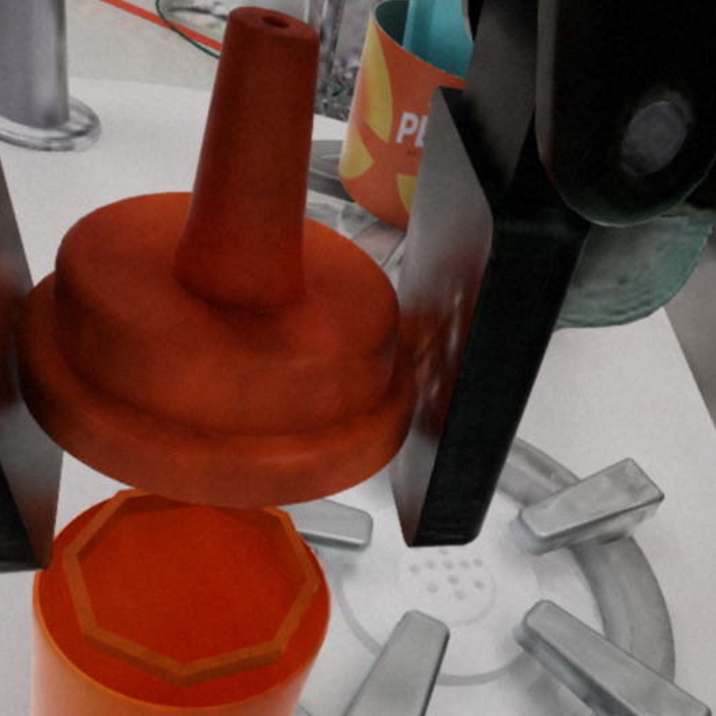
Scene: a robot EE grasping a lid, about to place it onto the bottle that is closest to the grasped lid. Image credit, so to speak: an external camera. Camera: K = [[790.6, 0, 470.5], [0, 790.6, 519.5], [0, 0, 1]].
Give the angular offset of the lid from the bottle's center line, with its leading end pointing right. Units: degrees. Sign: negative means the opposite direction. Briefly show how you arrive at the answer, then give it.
Leading end at (230, 381)
30 mm back along its center line: (249, 31)
If it were straight, that would be at (277, 49)
The difference has a component of 30.0 px left
At about 15.68 px/mm, that's 30.0 / 15.68 = 1.9 mm
Its tail end leans asin(1.9 / 30) = 4° that way, so its leading end points right
=> +4
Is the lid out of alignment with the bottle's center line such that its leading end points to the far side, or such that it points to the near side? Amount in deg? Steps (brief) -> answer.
If it were straight, the lid would be seen about 49° from end-on
It's seen about 52° from end-on
Its tail end leans 52 - 49 = 3° to the far side, so its leading end points to the near side
=> near side, 3°
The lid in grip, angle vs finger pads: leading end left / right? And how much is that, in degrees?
left, 4°
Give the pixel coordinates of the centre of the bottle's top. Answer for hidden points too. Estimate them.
(198, 565)
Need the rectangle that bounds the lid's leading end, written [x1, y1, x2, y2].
[21, 280, 411, 516]
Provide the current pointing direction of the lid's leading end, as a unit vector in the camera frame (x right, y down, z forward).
[-0.25, 0.68, 0.69]
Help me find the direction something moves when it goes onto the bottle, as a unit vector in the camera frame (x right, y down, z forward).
[-0.32, 0.63, 0.71]
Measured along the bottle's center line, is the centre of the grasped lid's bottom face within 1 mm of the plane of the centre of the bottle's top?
no
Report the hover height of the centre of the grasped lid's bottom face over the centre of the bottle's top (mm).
29.9 mm
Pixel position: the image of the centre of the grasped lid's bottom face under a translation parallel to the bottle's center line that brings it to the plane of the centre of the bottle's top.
(204, 566)
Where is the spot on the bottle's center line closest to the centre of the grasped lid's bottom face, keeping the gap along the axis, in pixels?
(222, 380)
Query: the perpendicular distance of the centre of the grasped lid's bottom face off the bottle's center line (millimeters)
0.7 mm
